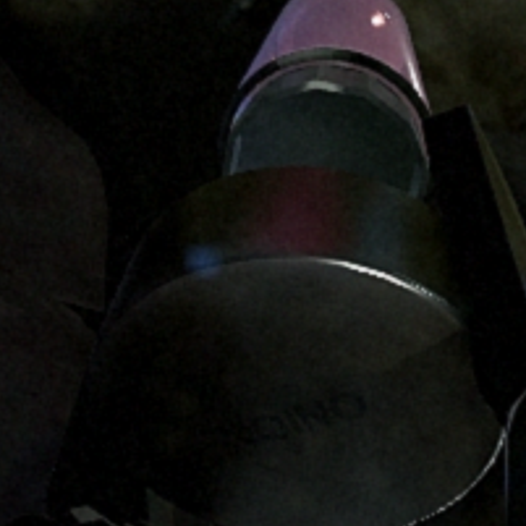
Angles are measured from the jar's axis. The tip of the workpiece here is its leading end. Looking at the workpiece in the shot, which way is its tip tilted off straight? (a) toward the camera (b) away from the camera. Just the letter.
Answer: a

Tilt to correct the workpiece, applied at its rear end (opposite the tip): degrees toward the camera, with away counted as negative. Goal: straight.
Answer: 11°

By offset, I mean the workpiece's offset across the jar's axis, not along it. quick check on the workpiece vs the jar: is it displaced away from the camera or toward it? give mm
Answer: toward the camera, 2.4 mm

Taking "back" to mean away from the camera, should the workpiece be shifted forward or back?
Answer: back

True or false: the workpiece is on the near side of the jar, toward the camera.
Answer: True
